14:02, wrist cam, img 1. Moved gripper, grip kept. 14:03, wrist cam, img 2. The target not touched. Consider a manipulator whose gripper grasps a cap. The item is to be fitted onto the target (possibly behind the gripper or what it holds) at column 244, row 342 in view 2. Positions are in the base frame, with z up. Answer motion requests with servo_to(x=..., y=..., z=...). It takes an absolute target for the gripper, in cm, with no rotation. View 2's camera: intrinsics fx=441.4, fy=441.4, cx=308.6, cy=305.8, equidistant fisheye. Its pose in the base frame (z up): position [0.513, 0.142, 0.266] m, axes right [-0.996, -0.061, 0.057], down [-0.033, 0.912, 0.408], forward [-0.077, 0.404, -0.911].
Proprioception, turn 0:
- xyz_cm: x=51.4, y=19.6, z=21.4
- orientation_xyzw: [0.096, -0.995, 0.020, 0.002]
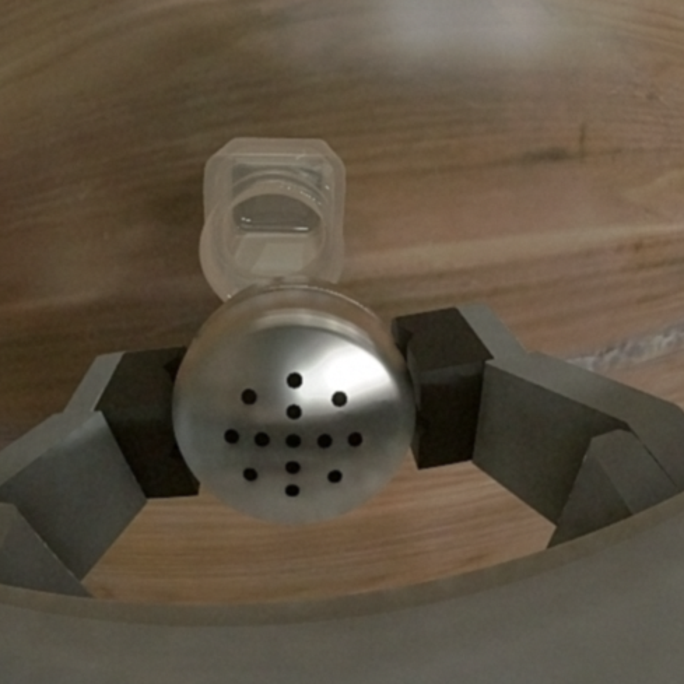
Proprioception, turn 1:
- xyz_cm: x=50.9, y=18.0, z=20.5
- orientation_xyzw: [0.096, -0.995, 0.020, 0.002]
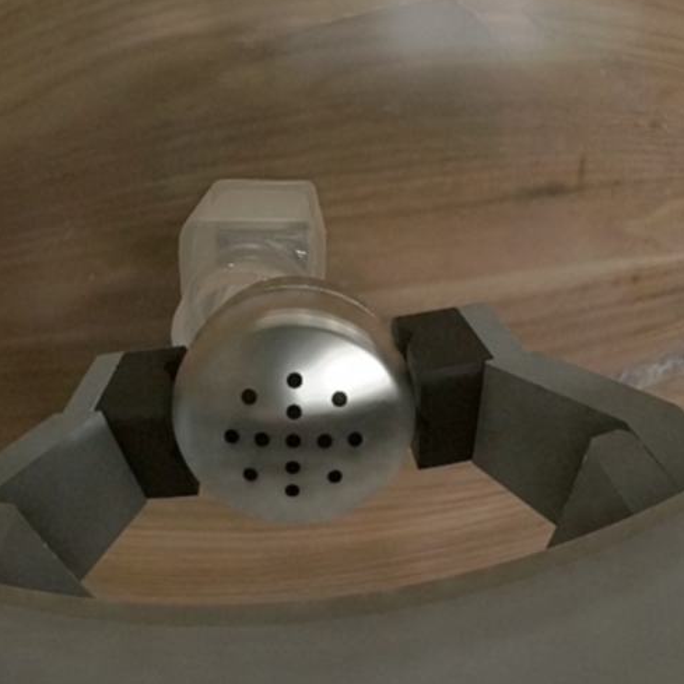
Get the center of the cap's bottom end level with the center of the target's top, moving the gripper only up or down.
servo_to(x=50.9, y=18.0, z=18.7)

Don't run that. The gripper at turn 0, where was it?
x=51.4, y=19.6, z=21.4

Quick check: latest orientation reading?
[0.096, -0.995, 0.020, 0.002]

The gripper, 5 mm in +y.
servo_to(x=50.9, y=18.5, z=20.5)
